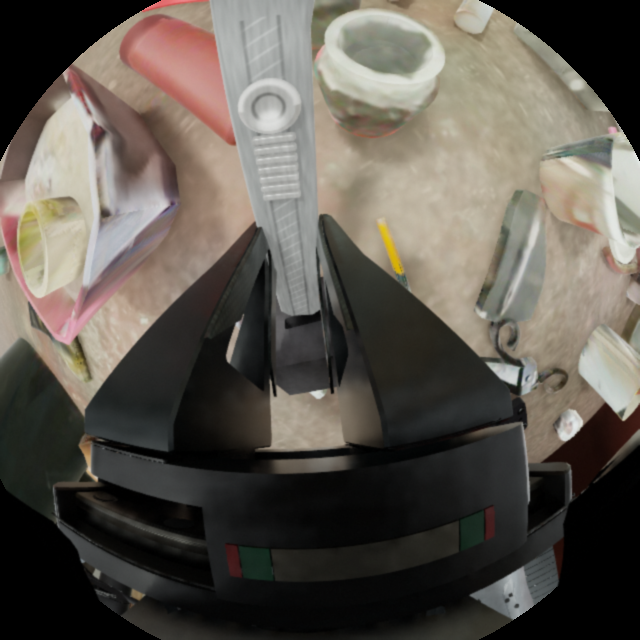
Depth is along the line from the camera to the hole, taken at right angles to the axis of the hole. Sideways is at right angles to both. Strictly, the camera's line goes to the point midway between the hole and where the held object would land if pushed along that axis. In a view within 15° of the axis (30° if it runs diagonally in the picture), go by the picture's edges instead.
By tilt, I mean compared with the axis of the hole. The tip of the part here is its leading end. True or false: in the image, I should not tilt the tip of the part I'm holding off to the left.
True
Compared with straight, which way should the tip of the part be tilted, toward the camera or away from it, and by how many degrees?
Toward the camera, 13°
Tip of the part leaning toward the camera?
No
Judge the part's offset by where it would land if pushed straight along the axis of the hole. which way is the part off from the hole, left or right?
right
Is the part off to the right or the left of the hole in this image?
The right
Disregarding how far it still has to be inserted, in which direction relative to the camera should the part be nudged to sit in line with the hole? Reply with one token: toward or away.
toward
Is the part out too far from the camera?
Yes
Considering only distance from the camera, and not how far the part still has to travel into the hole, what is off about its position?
It is too far from the camera
